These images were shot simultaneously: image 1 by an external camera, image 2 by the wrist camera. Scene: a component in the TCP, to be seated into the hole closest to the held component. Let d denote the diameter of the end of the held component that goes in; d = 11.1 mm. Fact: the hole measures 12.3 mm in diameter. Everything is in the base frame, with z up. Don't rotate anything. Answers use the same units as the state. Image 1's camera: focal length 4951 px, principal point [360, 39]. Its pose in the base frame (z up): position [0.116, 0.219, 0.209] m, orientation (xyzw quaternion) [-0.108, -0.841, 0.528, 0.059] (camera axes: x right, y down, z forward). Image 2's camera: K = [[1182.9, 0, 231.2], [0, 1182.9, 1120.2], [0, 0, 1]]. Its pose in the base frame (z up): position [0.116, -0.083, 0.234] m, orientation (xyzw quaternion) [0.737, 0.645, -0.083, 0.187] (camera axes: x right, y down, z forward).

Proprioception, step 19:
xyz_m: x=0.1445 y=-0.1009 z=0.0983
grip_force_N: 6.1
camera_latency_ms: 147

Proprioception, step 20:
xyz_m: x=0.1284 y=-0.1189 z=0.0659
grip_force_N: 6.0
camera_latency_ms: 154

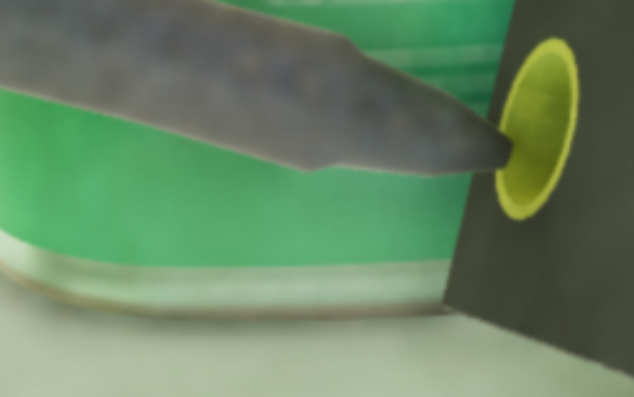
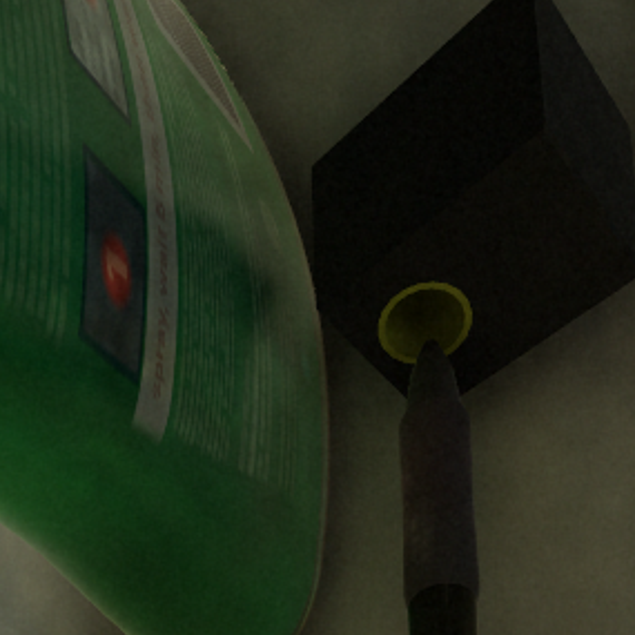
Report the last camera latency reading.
154 ms

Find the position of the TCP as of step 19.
x=0.1445 y=-0.1009 z=0.0983

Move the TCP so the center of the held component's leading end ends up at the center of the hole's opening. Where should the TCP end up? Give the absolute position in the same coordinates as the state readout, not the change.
x=0.1258 y=-0.1191 z=0.0676
